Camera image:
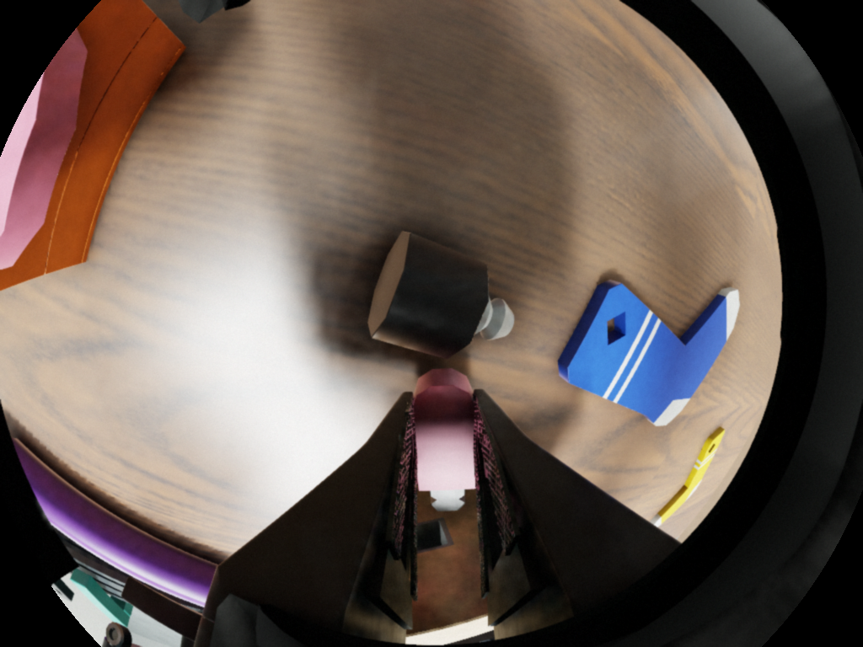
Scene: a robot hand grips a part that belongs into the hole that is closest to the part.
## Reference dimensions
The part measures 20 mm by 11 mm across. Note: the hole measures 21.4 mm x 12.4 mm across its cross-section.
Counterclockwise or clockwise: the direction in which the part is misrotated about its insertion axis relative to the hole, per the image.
clockwise
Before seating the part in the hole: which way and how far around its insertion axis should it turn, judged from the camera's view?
counterclockwise 16°
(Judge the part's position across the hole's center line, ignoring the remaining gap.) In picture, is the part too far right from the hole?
Yes
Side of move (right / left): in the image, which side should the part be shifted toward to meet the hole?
Left
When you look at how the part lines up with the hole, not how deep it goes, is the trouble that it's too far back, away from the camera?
Yes
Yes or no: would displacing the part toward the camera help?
Yes
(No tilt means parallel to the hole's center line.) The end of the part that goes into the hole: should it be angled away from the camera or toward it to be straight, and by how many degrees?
Away from the camera, 2°
